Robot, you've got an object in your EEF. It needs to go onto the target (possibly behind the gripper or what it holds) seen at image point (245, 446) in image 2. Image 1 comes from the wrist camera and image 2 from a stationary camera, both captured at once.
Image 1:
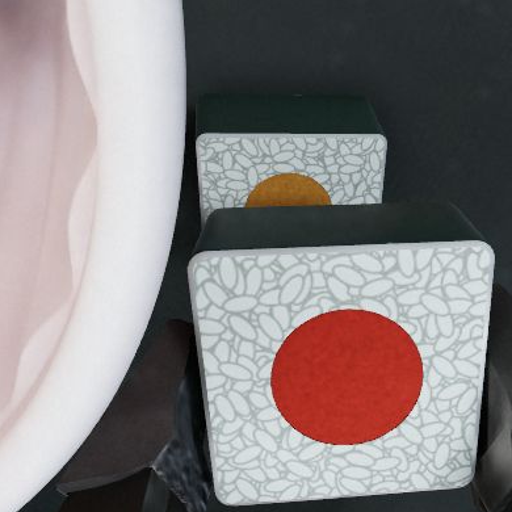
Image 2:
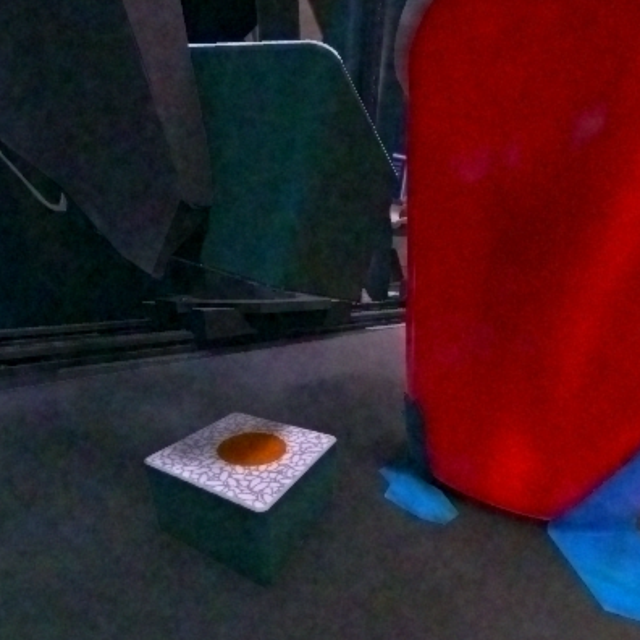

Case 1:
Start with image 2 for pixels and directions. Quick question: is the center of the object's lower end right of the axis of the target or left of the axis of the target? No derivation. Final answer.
Right

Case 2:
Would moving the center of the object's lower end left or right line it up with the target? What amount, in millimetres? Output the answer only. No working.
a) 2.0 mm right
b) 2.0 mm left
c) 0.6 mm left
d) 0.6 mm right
b

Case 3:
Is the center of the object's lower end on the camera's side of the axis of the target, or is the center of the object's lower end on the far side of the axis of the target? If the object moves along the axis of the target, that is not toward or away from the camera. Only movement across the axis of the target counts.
Camera's side

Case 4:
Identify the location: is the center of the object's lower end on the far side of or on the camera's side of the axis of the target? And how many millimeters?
5.7 mm to the camera's side

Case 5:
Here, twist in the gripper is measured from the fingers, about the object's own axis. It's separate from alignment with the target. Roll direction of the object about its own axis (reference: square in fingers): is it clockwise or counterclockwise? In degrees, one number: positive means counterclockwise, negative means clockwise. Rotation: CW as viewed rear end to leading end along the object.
-1

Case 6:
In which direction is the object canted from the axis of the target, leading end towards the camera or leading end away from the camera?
Away

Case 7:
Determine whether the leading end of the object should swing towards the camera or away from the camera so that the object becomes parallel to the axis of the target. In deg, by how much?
5° towards

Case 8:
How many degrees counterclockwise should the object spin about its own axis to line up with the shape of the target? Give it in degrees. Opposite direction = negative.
-3

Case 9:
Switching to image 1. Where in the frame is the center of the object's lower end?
(337, 319)

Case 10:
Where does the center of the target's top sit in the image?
(292, 221)

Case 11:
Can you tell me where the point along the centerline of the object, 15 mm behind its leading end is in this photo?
(342, 361)

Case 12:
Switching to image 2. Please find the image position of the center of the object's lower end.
(241, 272)

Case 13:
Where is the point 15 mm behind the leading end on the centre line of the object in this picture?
(259, 173)

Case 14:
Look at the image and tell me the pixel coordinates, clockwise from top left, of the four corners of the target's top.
(138, 459), (235, 410), (340, 435), (263, 513)

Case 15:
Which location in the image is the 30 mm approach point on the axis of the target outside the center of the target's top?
(235, 325)

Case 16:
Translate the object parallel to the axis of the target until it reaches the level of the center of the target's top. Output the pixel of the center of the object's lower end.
(253, 457)

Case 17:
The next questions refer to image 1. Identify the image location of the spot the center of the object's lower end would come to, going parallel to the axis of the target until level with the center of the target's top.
(308, 198)
